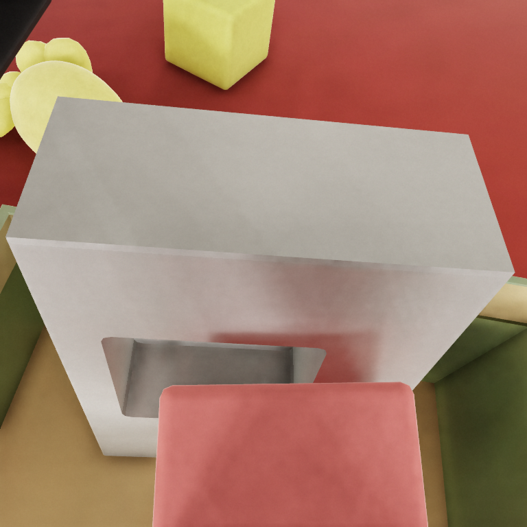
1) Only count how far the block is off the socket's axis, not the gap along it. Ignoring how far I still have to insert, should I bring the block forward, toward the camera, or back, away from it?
I should bring it back.
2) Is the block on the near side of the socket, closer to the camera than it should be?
Yes
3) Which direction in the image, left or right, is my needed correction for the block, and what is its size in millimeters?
Left, 22.4 mm
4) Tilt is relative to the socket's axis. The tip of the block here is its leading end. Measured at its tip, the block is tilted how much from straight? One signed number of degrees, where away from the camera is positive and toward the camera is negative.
-16°
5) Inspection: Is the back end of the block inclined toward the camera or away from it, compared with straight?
The back end is inclined 16° away from the camera.
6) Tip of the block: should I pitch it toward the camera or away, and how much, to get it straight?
Away, 16°
